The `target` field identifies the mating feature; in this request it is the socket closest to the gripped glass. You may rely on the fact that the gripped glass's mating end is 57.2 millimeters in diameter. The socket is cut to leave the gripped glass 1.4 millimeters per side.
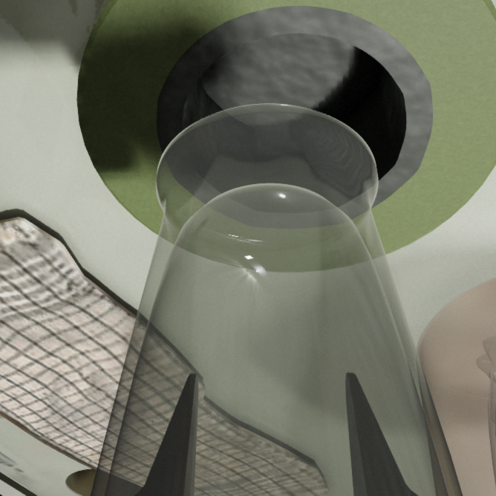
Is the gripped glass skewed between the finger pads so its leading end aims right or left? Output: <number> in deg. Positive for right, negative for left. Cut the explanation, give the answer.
0
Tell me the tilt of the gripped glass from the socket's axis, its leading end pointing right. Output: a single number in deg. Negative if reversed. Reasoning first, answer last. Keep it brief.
Leading end at (266, 178)
50 mm back along its center line: (270, 355)
If it were straight, that would be at (265, 338)
The difference has a component of 4.8 px right
At about 4.74 px/mm, that's 4.8 / 4.74 = 1.0 mm
Its rear end leans asin(1.0 / 50) = 1° that way, so its leading end points left
=> -1
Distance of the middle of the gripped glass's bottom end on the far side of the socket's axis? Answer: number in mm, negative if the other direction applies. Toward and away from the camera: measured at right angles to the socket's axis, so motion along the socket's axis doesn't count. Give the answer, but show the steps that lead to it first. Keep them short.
Leading end at (266, 178), socket at (293, 135)
Gap along the axis ≈ 11.4 mm
Pushed straight in, it lands at (267, 151)
Its miss has a component of 15.6 px farther from the camera
Scale that way ≈ 2.9 px/mm
Offset = 15.6 / 2.9 = 5.4 mm
=> 5.4
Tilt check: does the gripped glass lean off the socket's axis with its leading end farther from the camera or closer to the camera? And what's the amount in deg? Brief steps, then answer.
Leading end at (266, 178)
50 mm back along its center line: (270, 355)
If it were straight, that would be at (265, 338)
The difference has a component of 18.6 px farther from the camera
At about 2.69 px/mm, that's 18.6 / 2.69 = 6.9 mm
Its rear end leans asin(6.9 / 50) = 8° that way, so its leading end points closer to the camera
=> 8° closer
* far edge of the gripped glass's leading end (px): (268, 239)
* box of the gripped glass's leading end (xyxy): [160, 99, 372, 239]
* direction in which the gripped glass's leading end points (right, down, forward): [-0.01, -0.79, 0.61]
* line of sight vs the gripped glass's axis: 49°
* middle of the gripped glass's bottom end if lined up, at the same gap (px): (295, 162)
